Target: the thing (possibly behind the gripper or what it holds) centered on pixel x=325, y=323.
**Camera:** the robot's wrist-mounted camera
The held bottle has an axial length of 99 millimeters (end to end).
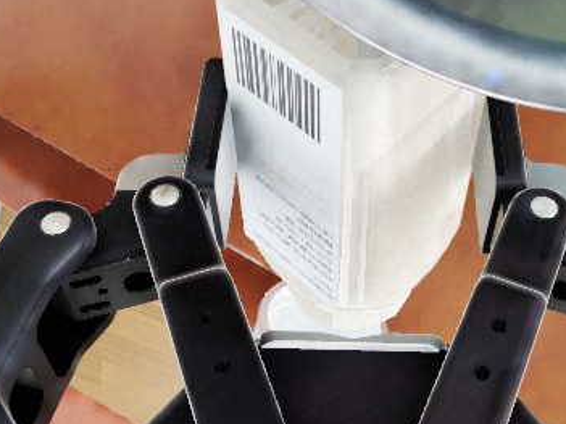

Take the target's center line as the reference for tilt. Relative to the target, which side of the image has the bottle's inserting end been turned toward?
Right
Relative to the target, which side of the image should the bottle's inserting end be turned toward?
Left
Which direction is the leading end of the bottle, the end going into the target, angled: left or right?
right
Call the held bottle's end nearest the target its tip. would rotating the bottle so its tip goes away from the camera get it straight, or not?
no
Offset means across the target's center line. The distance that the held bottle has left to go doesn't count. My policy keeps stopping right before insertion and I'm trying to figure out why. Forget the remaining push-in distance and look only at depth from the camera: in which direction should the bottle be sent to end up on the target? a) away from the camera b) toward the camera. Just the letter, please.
a
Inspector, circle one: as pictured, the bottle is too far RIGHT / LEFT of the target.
Right
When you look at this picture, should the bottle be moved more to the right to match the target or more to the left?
left
